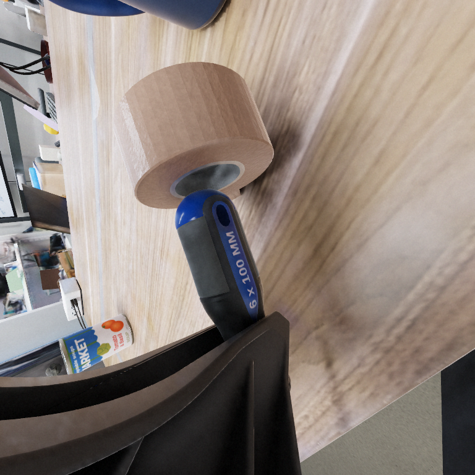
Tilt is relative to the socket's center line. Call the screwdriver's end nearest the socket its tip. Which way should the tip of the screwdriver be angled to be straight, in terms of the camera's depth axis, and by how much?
Away from the camera, 1.6°

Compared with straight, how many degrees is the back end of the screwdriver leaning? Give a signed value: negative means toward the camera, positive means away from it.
+1.6°

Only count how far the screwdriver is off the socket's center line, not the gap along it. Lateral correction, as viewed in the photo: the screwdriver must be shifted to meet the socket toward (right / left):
Right

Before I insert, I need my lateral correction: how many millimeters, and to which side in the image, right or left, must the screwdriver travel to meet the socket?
7.1 mm, right

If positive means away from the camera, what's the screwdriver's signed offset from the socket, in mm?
+6.3 mm

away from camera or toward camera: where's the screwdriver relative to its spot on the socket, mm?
away from camera, 6.3 mm
